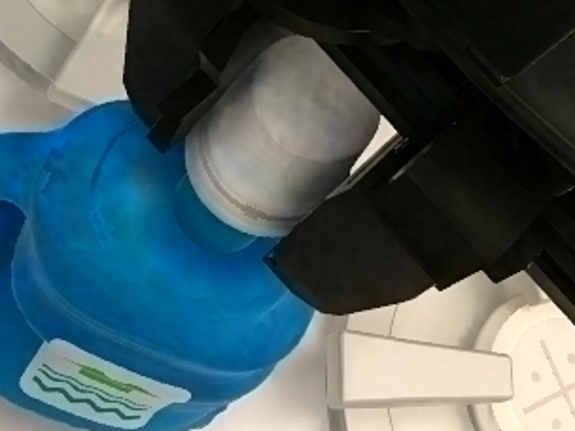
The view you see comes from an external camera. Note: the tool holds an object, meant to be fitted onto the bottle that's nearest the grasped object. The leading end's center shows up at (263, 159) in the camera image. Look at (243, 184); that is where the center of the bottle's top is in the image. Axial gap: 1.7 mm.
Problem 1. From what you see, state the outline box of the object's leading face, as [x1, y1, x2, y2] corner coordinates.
[183, 86, 339, 238]
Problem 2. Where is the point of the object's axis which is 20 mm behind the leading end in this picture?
(308, 106)
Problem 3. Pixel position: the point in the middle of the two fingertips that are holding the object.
(262, 160)
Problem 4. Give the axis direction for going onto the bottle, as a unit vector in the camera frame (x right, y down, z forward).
[-0.41, 0.35, 0.84]
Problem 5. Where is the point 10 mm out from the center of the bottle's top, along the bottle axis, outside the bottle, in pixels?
(265, 164)
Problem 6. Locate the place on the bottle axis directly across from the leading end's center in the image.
(247, 180)
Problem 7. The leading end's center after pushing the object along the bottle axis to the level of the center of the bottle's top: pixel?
(260, 163)
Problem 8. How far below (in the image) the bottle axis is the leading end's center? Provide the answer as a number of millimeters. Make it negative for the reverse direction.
-3.7
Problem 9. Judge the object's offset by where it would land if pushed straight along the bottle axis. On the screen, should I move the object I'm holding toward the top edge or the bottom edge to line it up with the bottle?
bottom
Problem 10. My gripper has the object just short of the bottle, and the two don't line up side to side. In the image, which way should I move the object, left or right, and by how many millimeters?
Left, 2.5 mm
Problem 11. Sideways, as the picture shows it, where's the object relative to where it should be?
Too far right
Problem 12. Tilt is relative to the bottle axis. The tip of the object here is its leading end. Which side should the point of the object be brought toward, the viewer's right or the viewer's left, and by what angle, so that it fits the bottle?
The viewer's left, 2°
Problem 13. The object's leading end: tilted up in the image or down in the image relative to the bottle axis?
down
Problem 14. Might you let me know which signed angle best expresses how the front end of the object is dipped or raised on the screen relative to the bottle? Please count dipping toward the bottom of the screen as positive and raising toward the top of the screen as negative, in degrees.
+3°
